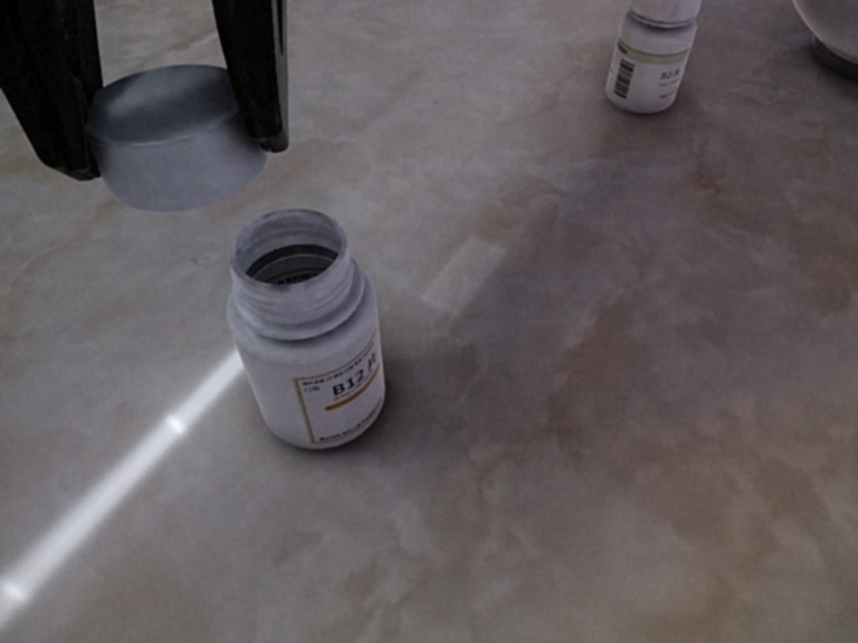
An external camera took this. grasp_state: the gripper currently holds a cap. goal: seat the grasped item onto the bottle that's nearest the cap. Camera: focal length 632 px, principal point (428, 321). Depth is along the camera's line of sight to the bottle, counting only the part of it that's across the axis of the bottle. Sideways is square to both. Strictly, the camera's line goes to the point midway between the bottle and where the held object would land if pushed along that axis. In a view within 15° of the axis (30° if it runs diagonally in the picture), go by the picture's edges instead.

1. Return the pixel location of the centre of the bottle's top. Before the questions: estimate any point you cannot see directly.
(288, 245)
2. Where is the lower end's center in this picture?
(188, 165)
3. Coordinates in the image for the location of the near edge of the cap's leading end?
(198, 208)
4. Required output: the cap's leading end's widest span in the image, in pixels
164 px
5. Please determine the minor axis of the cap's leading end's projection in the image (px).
82 px
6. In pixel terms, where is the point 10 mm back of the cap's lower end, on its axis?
(171, 114)
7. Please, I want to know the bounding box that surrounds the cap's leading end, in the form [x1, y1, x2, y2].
[106, 125, 268, 212]
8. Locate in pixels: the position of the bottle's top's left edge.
(229, 260)
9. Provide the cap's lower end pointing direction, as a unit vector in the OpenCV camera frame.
[0.03, 0.69, 0.72]
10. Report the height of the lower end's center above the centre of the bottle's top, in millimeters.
20.7 mm
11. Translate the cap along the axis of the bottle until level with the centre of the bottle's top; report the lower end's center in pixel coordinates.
(218, 248)
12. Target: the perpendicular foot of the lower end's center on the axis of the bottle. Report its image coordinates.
(268, 163)
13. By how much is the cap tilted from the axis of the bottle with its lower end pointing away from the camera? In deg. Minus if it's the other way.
-4
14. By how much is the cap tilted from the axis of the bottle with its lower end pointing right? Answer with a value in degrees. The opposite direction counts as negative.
0
